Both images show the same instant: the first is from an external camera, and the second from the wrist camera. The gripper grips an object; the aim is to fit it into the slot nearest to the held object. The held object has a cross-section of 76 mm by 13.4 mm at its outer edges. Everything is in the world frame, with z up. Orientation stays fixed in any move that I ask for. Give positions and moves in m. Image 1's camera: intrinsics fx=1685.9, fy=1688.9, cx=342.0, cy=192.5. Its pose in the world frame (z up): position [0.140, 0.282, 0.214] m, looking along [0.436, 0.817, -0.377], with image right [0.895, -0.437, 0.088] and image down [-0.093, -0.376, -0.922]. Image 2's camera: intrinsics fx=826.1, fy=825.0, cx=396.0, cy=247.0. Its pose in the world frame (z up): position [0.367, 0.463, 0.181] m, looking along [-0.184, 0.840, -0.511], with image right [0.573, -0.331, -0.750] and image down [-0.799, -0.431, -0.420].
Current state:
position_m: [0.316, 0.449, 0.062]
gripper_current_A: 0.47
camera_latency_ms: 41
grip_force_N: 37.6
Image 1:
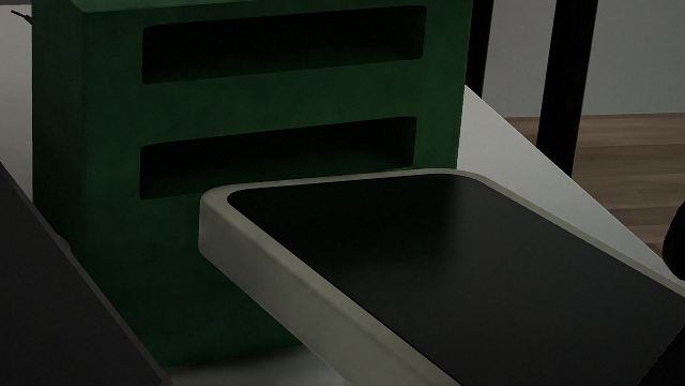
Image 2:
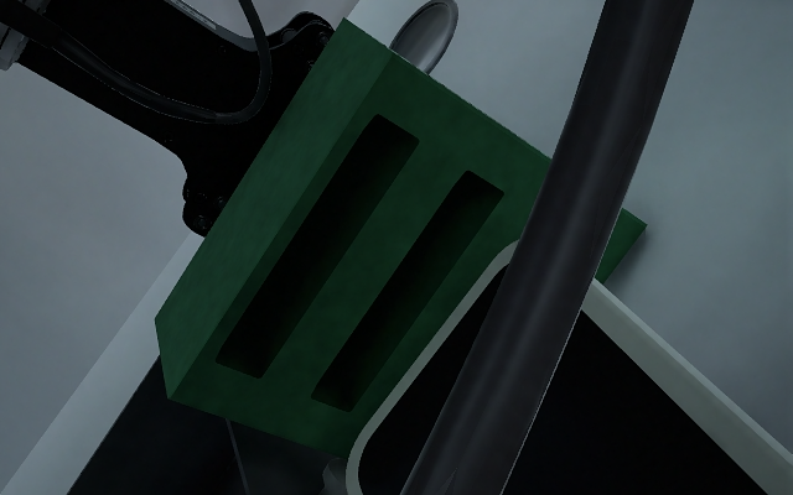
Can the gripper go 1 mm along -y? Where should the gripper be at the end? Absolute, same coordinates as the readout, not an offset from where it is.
[0.316, 0.448, 0.062]
